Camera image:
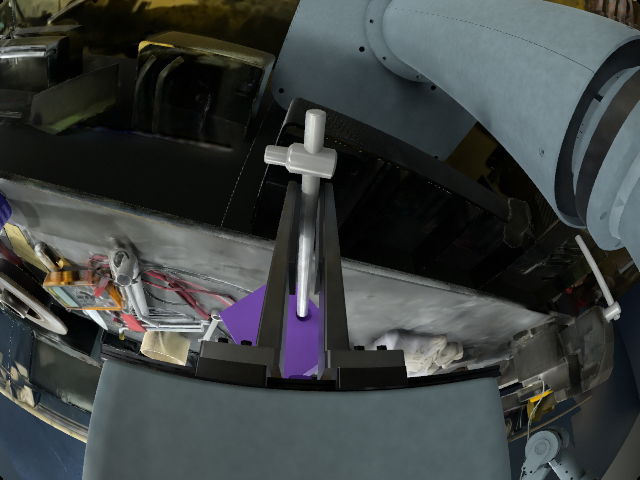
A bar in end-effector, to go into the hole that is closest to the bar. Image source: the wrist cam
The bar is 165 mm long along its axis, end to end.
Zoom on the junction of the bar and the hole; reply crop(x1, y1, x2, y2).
crop(240, 270, 340, 370)
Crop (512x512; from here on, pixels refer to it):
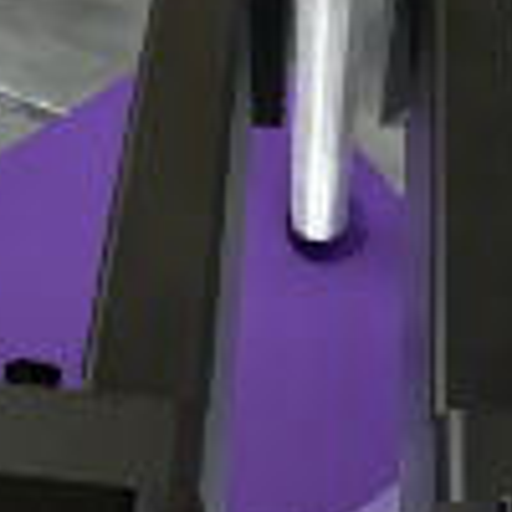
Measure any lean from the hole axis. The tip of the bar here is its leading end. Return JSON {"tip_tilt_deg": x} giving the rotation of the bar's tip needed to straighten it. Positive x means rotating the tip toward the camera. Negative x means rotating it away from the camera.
{"tip_tilt_deg": -3}
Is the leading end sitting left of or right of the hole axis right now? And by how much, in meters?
Left, 0.0012 m
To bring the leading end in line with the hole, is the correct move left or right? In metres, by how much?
Right, 0.0012 m
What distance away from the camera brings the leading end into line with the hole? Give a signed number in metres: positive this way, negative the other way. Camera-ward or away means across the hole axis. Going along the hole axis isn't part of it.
+0.0050
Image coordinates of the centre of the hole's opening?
(327, 224)
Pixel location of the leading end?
(319, 220)
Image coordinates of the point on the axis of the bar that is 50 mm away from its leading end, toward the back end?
(332, 36)
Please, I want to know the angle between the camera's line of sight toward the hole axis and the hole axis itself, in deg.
26°
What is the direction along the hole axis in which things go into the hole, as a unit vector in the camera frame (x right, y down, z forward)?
[0.04, 0.66, 0.75]
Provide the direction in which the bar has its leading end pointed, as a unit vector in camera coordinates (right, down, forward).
[-0.09, 0.71, 0.70]
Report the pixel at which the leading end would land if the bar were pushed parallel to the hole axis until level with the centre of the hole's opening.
(325, 251)
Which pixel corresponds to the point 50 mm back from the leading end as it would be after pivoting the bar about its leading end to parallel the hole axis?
(283, 58)
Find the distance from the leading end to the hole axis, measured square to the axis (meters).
0.0051 m
